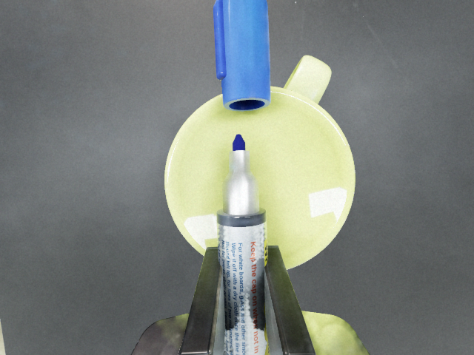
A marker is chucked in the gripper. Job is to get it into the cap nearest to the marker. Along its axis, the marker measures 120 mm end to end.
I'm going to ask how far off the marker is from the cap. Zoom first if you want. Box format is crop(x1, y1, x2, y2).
crop(130, 50, 300, 220)
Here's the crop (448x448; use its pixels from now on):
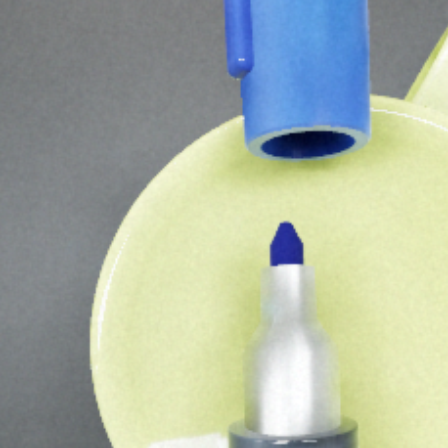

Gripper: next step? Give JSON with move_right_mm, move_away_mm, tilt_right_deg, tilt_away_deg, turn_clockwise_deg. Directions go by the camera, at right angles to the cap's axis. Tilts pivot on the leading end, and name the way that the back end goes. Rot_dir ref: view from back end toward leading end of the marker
{"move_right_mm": 3.5, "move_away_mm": 4.2, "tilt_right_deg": 1, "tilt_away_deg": 3, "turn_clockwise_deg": 0}

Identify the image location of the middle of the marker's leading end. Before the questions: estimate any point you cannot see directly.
(285, 220)

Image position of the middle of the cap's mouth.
(307, 145)

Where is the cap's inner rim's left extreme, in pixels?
(260, 148)

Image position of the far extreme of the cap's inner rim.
(307, 158)

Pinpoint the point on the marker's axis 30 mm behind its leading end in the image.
(293, 442)

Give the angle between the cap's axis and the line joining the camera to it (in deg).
74.7°

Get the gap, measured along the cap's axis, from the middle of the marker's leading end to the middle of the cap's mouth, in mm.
10.7 mm

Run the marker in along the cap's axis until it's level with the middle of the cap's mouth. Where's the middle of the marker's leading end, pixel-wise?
(281, 138)

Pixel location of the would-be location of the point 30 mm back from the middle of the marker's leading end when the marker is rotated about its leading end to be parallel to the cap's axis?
(296, 439)

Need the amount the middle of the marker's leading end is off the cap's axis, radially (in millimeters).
5.5 mm
